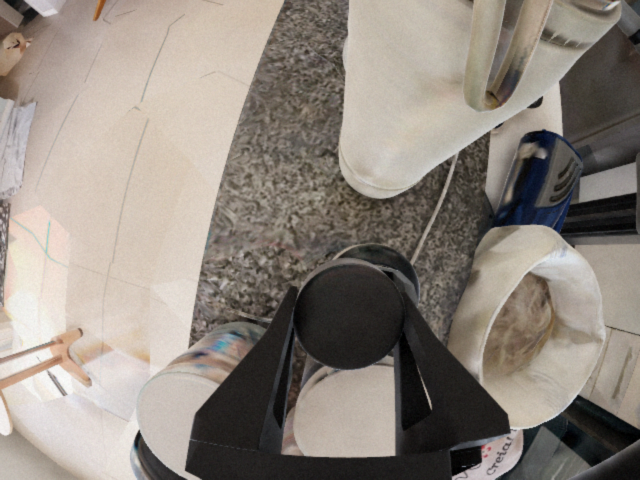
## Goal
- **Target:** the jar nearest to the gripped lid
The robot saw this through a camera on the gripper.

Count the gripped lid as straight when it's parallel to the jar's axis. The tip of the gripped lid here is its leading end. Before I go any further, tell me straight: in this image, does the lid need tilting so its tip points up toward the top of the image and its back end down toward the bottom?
No
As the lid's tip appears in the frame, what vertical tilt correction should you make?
Tip tilted down
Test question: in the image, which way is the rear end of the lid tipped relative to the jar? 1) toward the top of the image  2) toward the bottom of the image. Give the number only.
2
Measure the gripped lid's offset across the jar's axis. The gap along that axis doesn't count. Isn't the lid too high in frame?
Yes
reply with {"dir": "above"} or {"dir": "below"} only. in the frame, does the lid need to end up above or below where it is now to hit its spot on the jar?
{"dir": "below"}
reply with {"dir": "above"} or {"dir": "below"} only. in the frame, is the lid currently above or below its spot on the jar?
{"dir": "above"}
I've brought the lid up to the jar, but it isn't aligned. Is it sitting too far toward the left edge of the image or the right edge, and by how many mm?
The left edge, 20 mm
